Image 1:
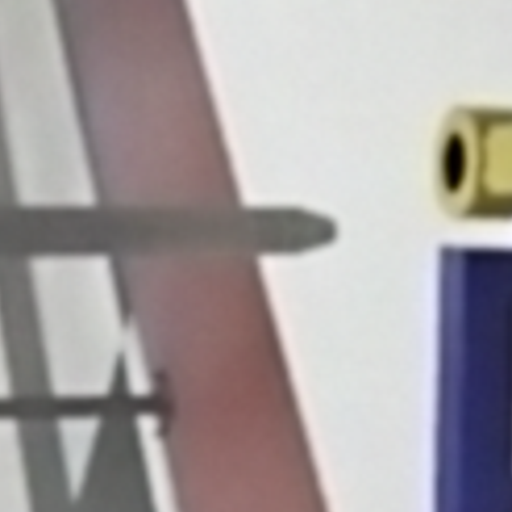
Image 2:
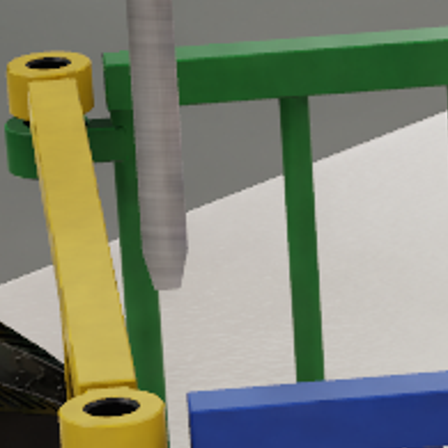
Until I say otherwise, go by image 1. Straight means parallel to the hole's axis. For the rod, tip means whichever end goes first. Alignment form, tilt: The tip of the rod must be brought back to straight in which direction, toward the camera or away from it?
The tip must be brought back 12° toward the camera.

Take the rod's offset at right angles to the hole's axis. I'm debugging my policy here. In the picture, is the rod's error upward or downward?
Downward

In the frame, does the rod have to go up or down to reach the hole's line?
It has to go up in the frame.

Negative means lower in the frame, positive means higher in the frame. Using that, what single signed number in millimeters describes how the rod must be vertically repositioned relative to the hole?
+8.5 mm
